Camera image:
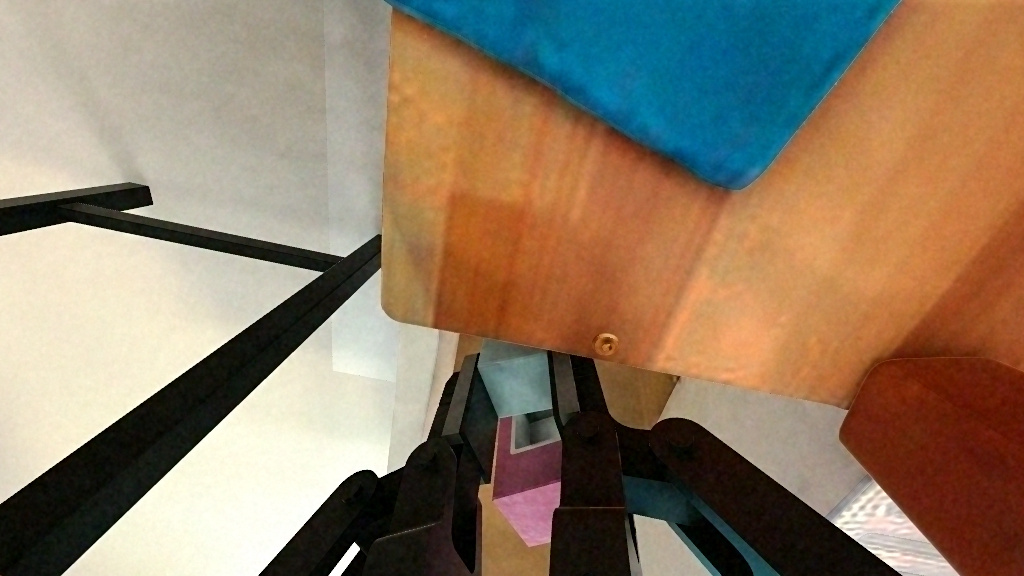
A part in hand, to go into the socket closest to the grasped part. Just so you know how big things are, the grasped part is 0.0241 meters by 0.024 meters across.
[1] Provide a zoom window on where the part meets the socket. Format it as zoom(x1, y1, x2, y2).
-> zoom(440, 270, 650, 480)
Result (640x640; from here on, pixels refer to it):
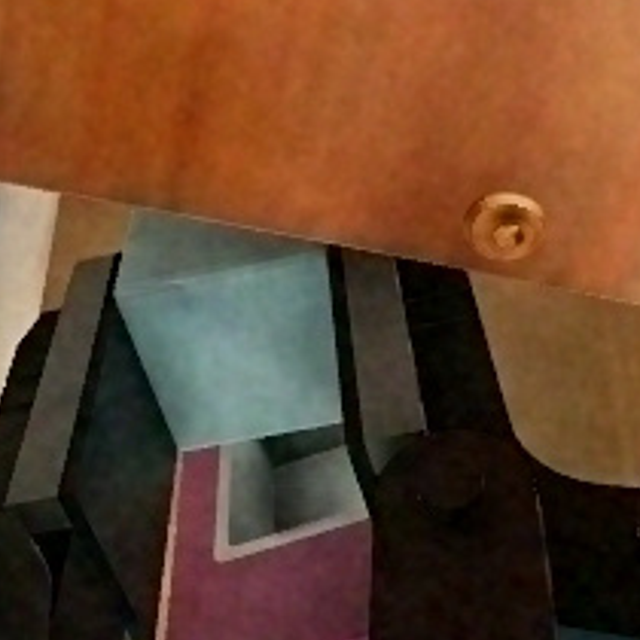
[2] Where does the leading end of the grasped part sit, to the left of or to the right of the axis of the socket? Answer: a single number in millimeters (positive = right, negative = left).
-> 1.2
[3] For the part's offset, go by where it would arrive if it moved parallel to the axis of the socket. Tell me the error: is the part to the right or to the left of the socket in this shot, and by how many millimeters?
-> To the right, 1.2 millimeters
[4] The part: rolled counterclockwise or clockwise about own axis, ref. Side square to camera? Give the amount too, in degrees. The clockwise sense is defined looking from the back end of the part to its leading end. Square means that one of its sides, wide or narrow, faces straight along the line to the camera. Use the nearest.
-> 13° clockwise
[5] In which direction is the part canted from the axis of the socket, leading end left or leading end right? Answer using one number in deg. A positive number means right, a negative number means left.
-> -9
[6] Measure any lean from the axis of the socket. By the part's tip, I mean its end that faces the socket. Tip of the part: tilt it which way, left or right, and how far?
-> 9° to the right
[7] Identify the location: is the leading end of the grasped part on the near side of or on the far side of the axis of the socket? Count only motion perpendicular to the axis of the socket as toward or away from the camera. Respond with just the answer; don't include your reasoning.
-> Near side
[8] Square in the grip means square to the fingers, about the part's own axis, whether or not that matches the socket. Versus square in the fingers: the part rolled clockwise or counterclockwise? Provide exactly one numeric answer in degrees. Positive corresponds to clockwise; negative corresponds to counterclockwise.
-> 0
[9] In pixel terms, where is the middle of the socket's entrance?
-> [313, 443]
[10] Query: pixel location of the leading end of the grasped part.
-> [277, 366]
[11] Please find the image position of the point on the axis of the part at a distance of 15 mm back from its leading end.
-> [243, 270]
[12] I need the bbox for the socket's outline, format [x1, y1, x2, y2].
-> [227, 351, 410, 548]
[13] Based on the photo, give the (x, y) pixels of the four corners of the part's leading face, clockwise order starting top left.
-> [193, 322], [363, 286], [379, 420], [177, 457]
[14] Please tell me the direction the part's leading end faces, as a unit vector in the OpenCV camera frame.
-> [0.29, 0.88, 0.39]
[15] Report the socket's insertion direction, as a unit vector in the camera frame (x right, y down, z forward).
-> [0.44, 0.82, 0.37]
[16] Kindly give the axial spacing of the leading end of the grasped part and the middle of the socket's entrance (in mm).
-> 19.8
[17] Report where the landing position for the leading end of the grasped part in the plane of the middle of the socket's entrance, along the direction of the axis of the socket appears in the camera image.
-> [340, 472]
